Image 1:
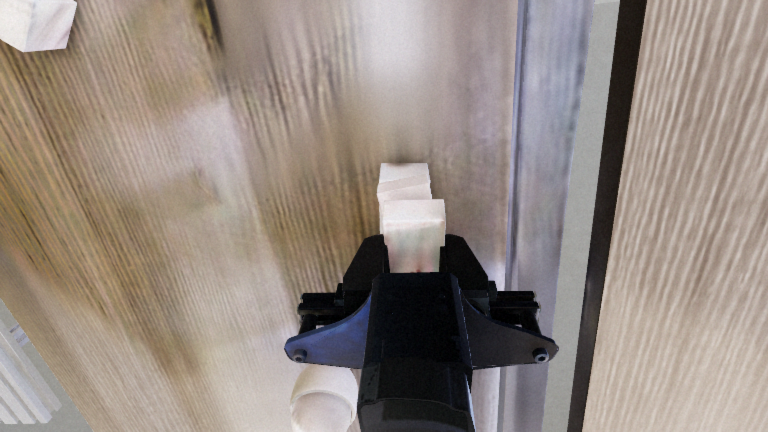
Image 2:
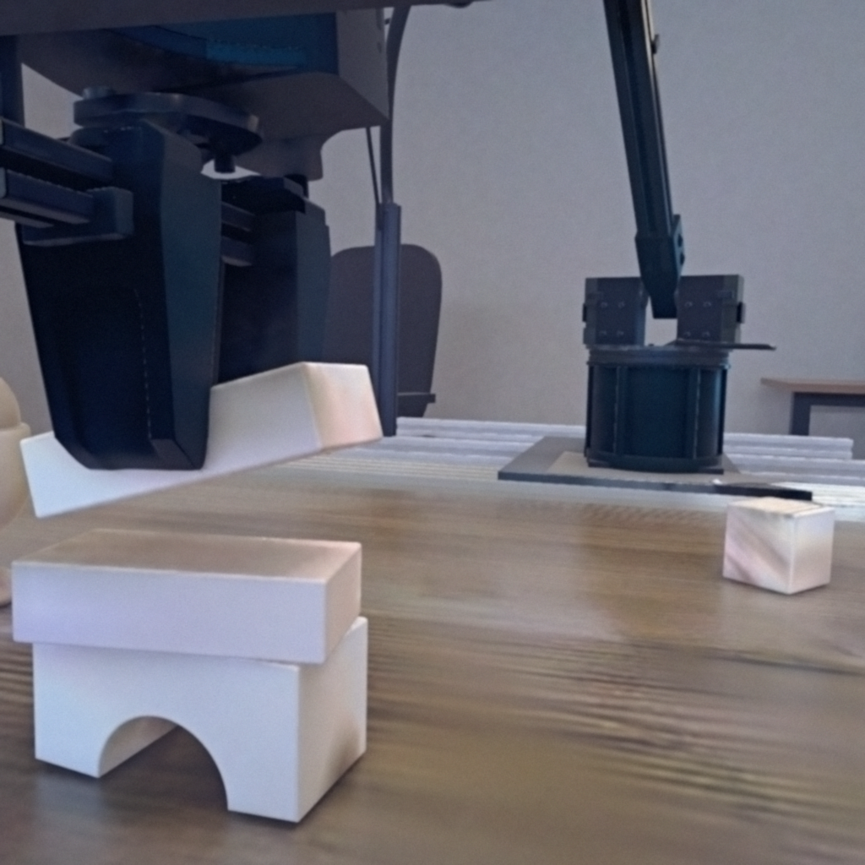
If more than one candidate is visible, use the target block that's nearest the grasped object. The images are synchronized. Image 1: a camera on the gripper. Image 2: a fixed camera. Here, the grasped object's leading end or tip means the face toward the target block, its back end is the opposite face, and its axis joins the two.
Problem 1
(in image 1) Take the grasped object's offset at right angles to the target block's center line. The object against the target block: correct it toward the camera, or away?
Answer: away

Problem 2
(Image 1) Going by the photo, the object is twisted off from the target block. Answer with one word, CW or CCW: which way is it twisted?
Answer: CW

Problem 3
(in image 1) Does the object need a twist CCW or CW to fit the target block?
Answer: It needs a 10° twist CCW.

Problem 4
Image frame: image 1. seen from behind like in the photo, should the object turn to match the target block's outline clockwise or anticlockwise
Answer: anticlockwise

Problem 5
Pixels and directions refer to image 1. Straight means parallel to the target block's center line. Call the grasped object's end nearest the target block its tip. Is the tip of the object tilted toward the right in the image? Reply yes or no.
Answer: yes

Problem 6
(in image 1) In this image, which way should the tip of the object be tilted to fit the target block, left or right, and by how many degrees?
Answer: Left, 2 degrees

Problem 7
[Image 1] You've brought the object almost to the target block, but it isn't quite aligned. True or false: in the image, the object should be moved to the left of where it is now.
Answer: True

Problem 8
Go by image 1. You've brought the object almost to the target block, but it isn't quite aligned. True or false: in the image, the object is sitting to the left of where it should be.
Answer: False

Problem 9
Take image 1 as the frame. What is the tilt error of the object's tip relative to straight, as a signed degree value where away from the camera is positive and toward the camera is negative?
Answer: -16°

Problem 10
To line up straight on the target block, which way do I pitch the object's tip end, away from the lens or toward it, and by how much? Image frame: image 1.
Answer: Away from the lens, 16°
